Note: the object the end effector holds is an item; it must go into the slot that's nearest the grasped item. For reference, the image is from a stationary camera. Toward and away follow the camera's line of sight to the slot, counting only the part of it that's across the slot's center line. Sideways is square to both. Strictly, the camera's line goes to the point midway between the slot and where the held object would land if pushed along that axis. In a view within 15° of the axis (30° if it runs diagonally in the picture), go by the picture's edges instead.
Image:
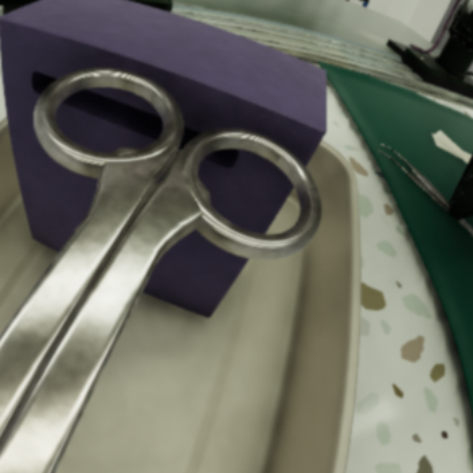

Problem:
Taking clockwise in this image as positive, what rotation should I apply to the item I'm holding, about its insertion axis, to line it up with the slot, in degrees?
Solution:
-5°
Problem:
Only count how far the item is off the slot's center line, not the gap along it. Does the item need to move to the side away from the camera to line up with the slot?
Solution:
Yes
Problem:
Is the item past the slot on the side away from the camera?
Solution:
No
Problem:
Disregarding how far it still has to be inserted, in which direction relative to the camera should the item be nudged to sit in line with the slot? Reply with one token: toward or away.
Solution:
away
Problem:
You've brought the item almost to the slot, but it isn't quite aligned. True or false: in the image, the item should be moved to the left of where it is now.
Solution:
True
